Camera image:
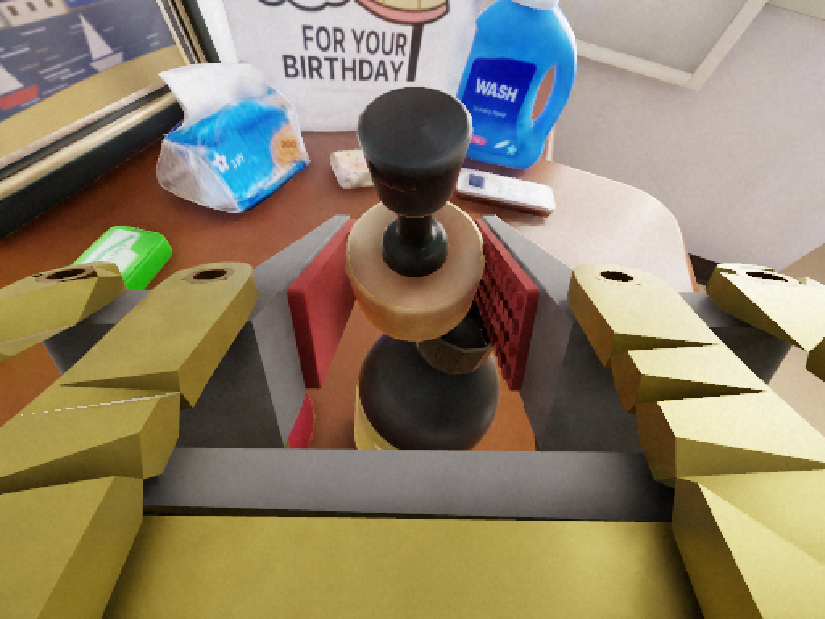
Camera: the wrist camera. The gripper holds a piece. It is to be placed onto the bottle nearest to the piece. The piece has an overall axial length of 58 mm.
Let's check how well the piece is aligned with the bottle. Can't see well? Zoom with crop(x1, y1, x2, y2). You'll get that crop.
crop(160, 50, 550, 440)
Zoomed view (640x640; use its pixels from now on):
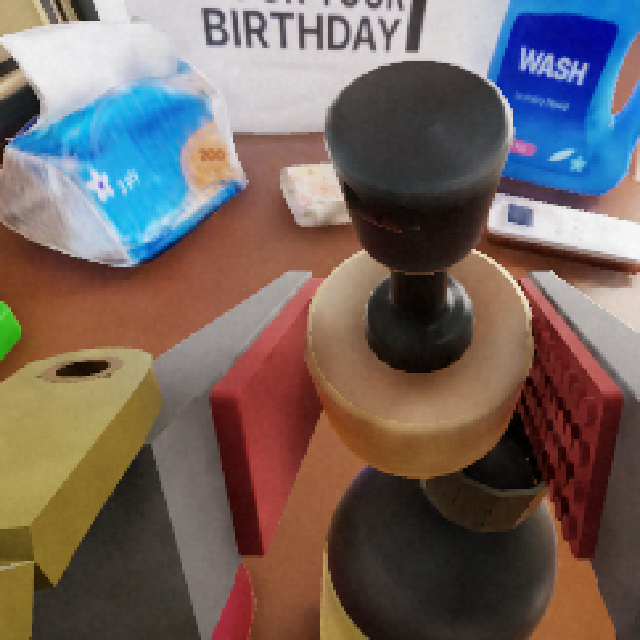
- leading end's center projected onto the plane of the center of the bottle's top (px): (408, 432)
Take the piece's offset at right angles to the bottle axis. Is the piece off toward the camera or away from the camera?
toward the camera
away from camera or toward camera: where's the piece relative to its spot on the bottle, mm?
toward camera, 9 mm
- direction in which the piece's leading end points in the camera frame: [0.01, 0.40, 0.92]
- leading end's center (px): (419, 389)
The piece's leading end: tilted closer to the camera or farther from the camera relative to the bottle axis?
farther
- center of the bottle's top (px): (500, 434)
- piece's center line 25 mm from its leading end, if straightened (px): (444, 291)
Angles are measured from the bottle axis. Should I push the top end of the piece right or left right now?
Right
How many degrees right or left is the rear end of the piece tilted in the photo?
5° left.
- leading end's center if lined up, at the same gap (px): (521, 393)
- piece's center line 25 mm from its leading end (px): (419, 314)
